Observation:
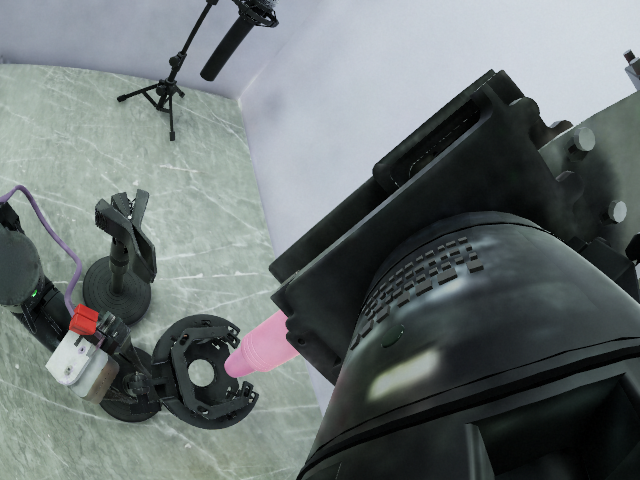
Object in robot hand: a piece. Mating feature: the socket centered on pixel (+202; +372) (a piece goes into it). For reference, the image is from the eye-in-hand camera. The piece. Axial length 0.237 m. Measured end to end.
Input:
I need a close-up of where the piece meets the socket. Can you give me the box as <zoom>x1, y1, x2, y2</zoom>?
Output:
<zoom>130, 290, 270, 430</zoom>
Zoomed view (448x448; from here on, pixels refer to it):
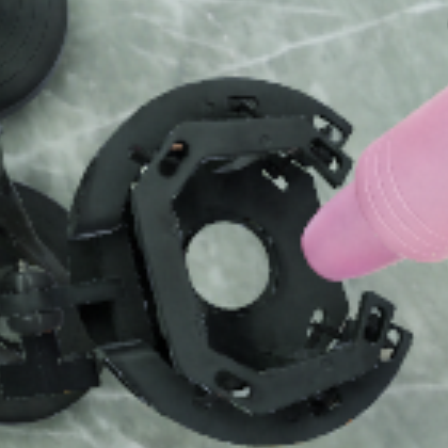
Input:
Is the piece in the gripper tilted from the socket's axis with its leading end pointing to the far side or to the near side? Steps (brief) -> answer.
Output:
Leading end at [326, 251]
30 mm back along its center line: [395, 209]
If it were straight, that would be at [376, 244]
The difference has a component of 28.7 px to the far side
At about 3.81 px/mm, that's 28.7 / 3.81 = 7.5 mm
Its rear end leans asin(7.5 / 30) = 14° that way, so its leading end points to the near side
So: near side
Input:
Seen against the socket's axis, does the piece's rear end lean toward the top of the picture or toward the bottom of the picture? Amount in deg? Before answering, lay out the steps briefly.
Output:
Leading end at [326, 251]
30 mm back along its center line: [395, 209]
If it were straight, that would be at [376, 244]
The difference has a component of 31.3 px toward the top of the picture
At about 4.23 px/mm, that's 31.3 / 4.23 = 7.4 mm
Its rear end leans asin(7.4 / 30) = 14° that way, so its leading end points toward the bottom of the picture
So: up, 14°
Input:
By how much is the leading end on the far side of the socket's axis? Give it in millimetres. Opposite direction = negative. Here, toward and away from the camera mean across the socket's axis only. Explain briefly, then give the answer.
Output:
Leading end at [326, 251], socket at [230, 264]
Gap along the axis ≈ 57.4 mm
Pushed straight in, it lands at [257, 261]
Its miss has a component of 26.8 px to the far side
Scale that way ≈ 3.02 px/mm
Offset = 26.8 / 3.02 = 8.9 mm
So: 8.9
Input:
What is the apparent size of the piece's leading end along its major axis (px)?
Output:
66 px
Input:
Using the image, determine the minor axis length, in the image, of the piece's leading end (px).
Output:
47 px
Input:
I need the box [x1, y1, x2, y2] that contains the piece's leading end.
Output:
[299, 221, 353, 282]
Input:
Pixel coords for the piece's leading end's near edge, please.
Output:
[300, 253]
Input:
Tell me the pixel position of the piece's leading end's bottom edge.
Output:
[338, 281]
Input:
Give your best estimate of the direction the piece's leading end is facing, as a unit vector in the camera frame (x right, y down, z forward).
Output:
[-0.72, 0.60, 0.35]
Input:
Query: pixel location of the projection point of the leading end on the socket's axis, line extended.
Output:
[295, 256]
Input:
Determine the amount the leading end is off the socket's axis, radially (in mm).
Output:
8.9 mm
